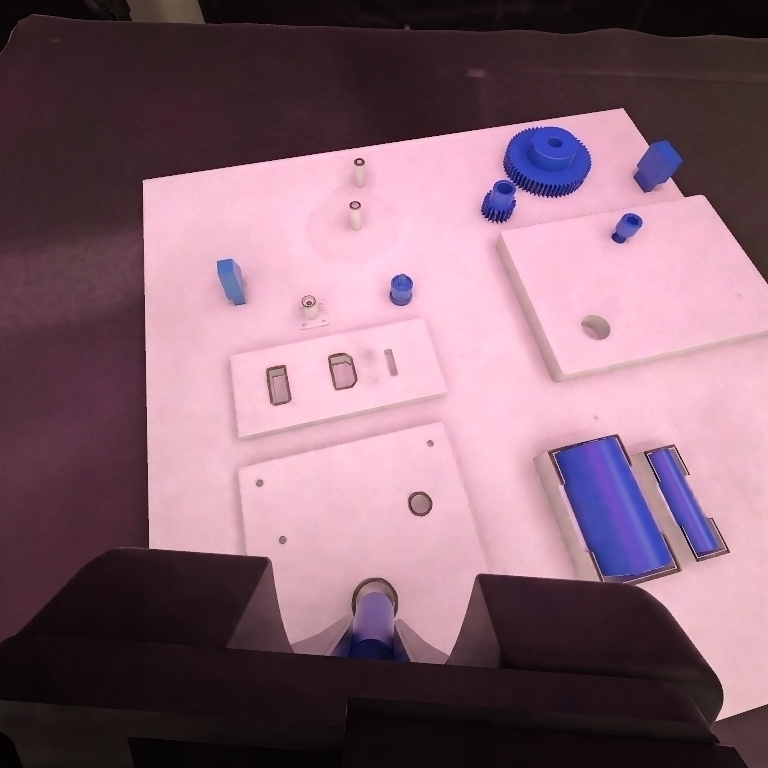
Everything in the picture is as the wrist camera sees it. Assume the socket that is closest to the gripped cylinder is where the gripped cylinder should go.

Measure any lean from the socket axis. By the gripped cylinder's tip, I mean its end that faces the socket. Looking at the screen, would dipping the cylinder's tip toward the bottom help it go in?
Yes
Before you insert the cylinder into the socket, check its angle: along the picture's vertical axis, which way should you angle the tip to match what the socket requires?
Down
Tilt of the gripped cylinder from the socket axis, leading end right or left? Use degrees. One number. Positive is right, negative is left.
1.2
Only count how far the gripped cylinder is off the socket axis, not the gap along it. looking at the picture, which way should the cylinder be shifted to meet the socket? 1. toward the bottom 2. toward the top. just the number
2
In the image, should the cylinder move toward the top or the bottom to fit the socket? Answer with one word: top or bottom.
top
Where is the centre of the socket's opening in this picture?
(375, 603)
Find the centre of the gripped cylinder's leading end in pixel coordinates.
(374, 611)
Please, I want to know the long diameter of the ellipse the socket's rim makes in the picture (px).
44 px
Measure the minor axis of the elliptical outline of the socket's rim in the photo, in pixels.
38 px
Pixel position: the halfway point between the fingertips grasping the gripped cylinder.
(371, 628)
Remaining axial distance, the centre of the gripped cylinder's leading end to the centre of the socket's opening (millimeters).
Hard to tell when looking along the axis: roughly 2 to 23 mm. A look from the side would help.
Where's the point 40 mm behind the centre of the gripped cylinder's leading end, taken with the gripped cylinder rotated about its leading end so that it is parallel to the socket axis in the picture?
(374, 630)
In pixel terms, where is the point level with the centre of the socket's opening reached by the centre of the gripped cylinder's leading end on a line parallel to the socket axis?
(374, 607)
